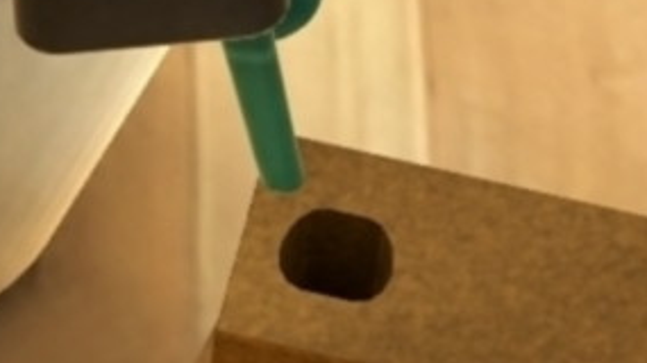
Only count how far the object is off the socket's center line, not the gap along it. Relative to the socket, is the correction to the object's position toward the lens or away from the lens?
Away from the lens
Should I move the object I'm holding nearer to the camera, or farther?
I should move it farther.
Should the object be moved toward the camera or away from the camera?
away from the camera
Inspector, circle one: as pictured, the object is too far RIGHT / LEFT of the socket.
Left
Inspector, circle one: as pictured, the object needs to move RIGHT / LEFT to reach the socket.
Right
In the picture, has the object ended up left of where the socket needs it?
Yes
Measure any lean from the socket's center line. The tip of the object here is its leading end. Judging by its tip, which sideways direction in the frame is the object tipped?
Right
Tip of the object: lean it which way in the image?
Left
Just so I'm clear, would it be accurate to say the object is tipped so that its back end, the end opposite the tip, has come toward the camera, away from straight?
Yes
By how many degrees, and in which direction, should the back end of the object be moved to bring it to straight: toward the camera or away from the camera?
3°, away from the camera
